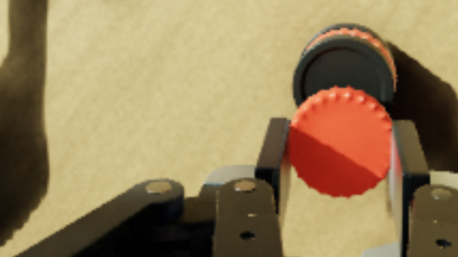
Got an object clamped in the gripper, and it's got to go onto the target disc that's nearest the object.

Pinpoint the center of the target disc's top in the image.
(342, 89)

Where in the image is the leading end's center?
(341, 137)

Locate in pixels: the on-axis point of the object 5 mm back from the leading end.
(341, 144)

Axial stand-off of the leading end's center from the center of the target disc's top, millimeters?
5.7 mm

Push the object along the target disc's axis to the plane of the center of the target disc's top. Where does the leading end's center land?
(343, 130)

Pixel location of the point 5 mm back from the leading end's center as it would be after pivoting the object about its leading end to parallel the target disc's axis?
(339, 144)

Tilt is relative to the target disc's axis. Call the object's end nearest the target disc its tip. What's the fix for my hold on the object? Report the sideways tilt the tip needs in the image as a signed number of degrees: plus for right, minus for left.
7°

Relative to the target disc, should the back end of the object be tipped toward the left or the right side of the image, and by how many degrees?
Toward the left side, 7 degrees

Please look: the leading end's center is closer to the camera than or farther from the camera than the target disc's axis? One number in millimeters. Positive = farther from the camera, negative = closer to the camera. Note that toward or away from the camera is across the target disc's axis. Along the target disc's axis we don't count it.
+12.4

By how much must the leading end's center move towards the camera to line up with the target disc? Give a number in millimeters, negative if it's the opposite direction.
+12.4

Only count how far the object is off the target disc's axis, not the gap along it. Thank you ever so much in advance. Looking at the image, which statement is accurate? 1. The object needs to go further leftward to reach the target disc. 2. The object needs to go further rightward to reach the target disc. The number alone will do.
1

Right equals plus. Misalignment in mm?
4.1 mm
